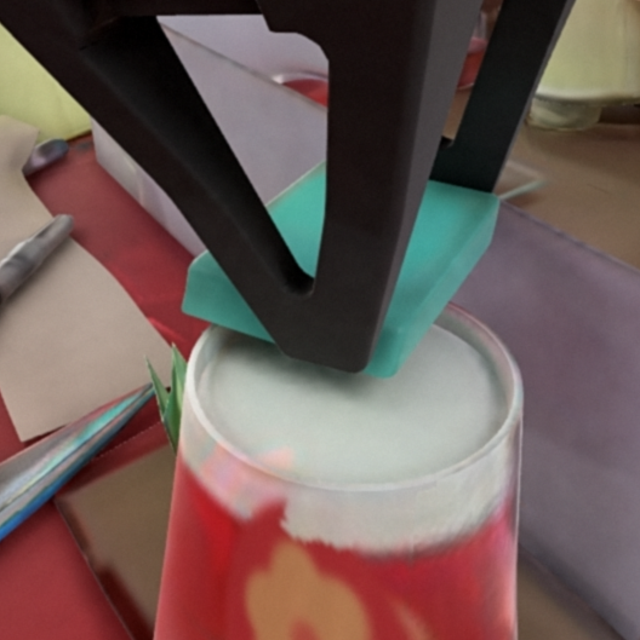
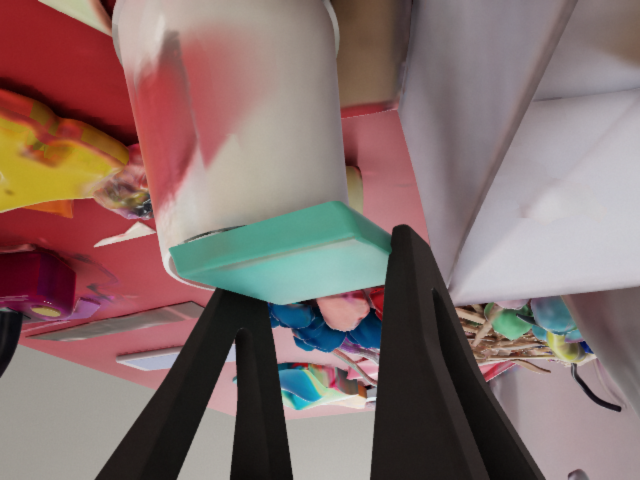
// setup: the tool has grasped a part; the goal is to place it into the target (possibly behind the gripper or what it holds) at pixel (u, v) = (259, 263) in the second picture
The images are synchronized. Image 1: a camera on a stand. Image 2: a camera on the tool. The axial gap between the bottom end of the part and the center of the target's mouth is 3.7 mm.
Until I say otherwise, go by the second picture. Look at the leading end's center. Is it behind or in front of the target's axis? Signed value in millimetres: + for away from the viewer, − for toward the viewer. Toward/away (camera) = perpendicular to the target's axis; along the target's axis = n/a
-20
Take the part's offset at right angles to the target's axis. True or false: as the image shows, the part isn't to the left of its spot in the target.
True
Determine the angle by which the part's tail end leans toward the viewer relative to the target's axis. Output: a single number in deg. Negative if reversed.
-1.1
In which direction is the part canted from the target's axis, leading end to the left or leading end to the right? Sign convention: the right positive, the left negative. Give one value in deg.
+1.9
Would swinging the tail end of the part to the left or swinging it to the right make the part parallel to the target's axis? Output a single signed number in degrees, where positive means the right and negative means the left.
+1.9
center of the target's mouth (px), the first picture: (347, 367)
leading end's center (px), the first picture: (342, 275)
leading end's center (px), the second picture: (294, 246)
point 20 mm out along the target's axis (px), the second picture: (263, 333)
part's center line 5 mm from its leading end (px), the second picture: (295, 265)
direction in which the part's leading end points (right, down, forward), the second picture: [-0.06, -0.93, 0.37]
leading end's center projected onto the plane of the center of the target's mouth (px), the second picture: (293, 233)
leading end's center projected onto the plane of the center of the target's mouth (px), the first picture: (343, 292)
